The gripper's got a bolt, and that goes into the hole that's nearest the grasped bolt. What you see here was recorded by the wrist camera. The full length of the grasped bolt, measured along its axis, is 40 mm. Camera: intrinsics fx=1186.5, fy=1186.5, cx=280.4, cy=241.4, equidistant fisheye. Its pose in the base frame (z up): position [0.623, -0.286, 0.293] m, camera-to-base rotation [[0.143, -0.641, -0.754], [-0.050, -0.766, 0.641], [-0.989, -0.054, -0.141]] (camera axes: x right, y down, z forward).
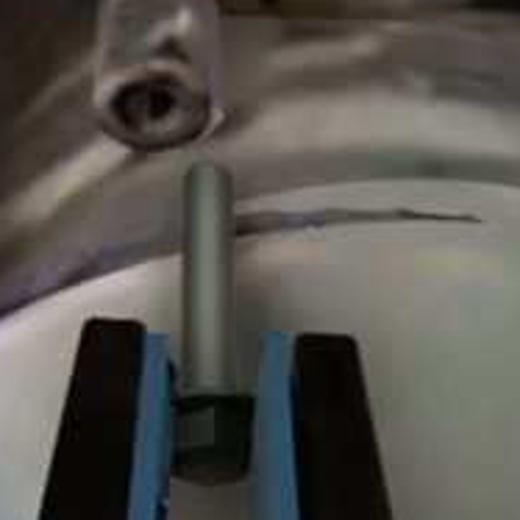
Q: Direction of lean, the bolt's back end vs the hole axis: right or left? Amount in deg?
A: 0.4° left
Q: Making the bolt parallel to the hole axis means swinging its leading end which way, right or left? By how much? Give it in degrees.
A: 0.4° left
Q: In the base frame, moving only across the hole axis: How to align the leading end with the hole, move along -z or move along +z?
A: +z
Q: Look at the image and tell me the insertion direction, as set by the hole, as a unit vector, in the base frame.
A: [0.00, 1.00, 0.00]
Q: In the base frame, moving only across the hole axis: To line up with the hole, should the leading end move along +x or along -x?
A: +x
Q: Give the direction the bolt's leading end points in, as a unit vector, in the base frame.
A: [0.00, 1.00, -0.01]
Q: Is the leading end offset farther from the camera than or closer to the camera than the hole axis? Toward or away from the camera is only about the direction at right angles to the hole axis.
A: farther
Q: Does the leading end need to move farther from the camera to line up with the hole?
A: no
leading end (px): (207, 175)
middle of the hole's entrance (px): (152, 111)
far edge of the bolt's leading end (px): (207, 192)
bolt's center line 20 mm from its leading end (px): (208, 309)
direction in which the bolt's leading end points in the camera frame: [-0.04, -0.77, 0.64]
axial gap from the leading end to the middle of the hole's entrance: 6.9 mm
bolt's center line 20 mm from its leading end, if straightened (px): (209, 309)
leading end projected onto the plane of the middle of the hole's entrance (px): (207, 135)
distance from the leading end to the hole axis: 7.9 mm
